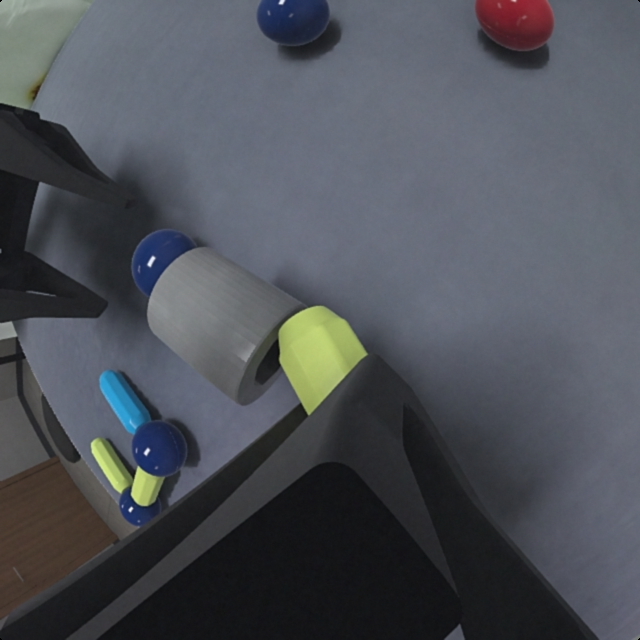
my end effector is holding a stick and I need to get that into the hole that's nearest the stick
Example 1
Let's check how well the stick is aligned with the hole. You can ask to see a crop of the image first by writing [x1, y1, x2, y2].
[190, 140, 450, 400]
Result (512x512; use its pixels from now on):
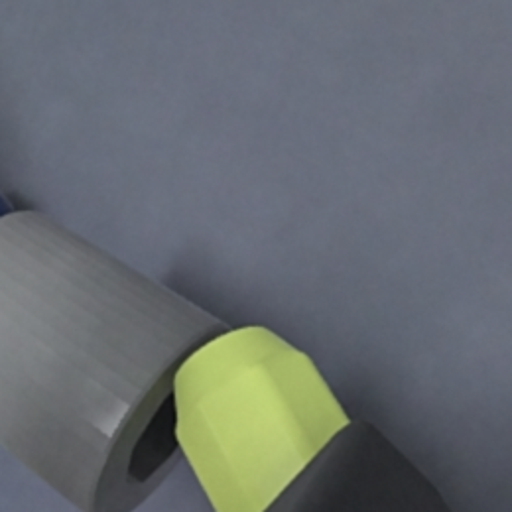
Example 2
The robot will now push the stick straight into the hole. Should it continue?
No. Swing the stick's rear end 26.0 degrees toward the top of the picture and 6.9 degrees further from the camera, pivoting on its leading end. Shift the stick 12 mm toward the bottom of the picture and 11 mm further from the camera. Then guide it straight in.
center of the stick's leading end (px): [222, 358]
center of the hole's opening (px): [169, 428]
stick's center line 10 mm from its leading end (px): [261, 425]
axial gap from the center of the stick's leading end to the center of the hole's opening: 4 mm
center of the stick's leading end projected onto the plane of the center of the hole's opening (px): [197, 343]
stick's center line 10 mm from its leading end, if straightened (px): [289, 400]
